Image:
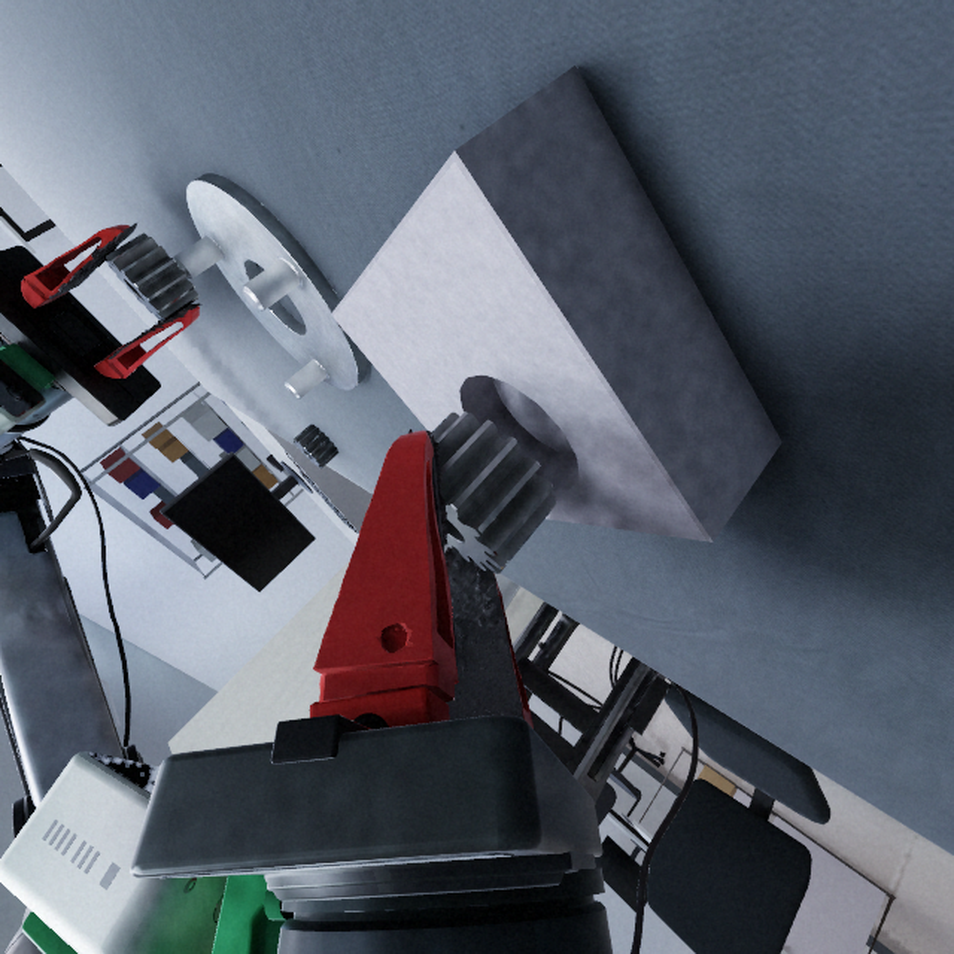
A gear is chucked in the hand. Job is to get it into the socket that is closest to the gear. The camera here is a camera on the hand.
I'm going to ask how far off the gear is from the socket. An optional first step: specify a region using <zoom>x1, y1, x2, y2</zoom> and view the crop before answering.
<zoom>370, 290, 650, 570</zoom>
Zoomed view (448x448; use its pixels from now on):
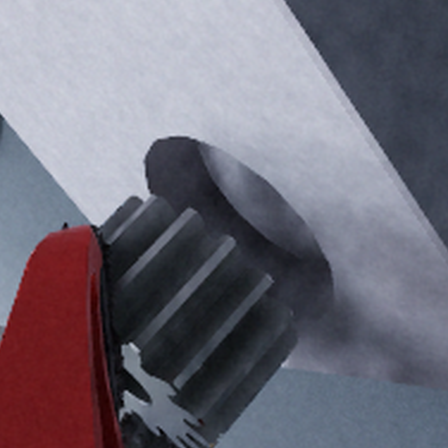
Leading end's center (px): (207, 278)
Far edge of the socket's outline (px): (202, 268)
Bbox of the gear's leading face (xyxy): [124, 192, 298, 355]
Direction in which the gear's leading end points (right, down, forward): [0.64, -0.70, 0.32]
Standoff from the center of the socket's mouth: 0.0083 m
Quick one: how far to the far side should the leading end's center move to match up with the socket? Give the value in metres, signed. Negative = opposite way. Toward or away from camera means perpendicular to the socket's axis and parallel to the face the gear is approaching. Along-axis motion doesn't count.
-0.0046
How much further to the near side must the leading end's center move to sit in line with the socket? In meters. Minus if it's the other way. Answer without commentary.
0.0046
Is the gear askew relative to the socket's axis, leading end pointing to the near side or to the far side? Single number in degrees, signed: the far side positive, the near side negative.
-0.6
